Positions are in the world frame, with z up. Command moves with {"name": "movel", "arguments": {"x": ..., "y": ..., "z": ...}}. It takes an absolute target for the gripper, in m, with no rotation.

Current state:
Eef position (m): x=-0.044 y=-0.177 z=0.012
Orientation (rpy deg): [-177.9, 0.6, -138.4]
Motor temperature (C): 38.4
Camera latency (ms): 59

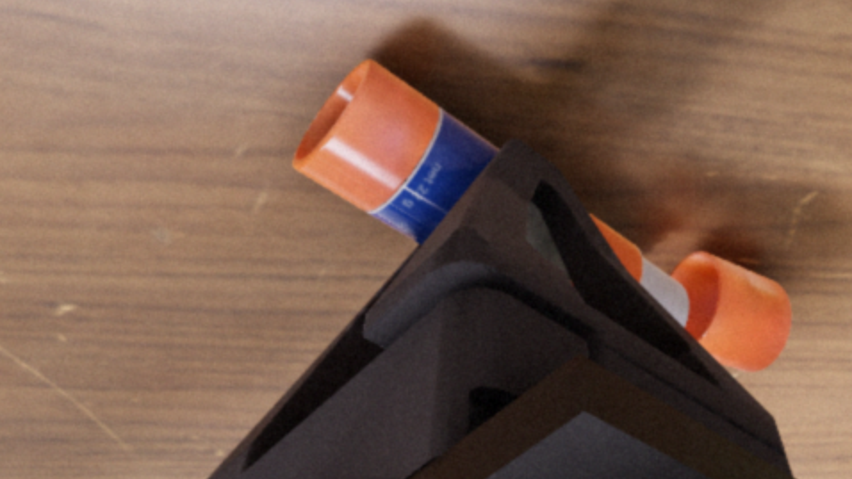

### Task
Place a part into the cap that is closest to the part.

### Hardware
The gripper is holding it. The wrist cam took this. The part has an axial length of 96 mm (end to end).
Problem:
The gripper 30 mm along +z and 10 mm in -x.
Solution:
{"name": "movel", "arguments": {"x": -0.054, "y": -0.177, "z": 0.042}}
